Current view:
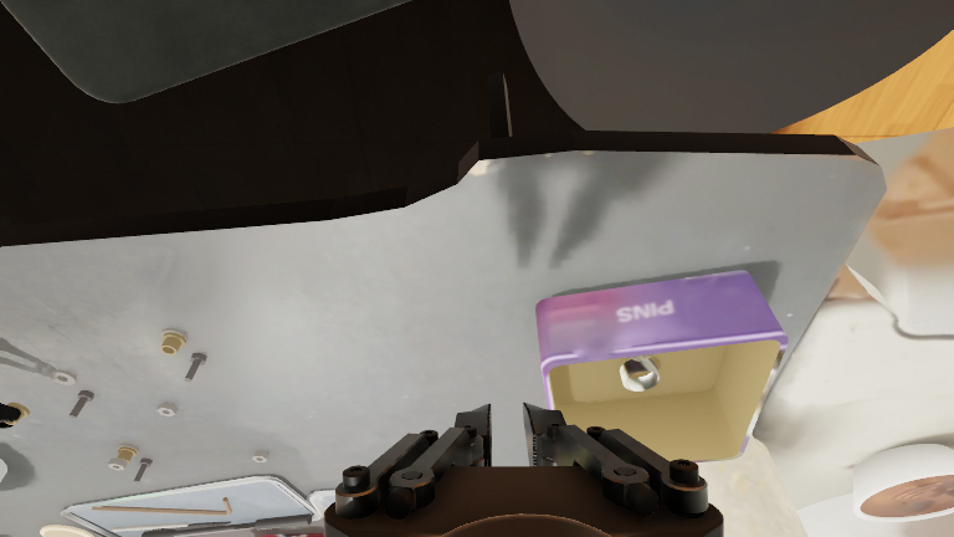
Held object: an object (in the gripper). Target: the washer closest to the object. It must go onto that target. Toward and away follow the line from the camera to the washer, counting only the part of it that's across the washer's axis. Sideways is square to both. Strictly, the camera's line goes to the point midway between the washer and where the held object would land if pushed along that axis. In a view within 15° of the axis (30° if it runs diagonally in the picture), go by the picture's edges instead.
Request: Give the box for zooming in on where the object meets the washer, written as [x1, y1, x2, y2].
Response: [0, 320, 130, 450]
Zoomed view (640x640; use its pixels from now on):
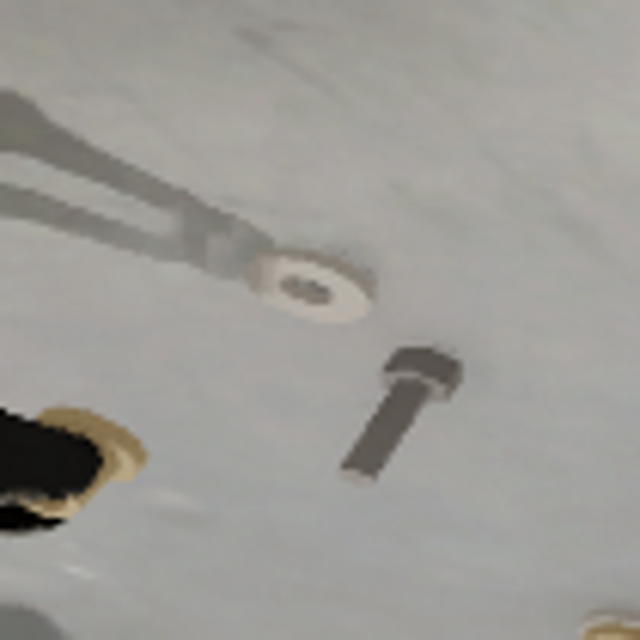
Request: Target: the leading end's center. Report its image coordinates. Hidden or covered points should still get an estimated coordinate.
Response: [93, 438]
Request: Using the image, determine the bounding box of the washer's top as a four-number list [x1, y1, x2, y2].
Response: [242, 258, 368, 322]
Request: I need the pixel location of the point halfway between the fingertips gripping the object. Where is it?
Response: [107, 487]
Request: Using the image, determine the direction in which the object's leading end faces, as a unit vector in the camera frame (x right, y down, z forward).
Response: [0.09, -0.60, 0.80]
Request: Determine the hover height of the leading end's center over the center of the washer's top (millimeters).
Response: 26.5 mm
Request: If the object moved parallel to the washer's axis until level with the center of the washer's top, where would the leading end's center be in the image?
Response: [217, 274]
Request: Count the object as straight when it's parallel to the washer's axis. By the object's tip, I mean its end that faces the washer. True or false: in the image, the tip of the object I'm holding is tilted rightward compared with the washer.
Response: True
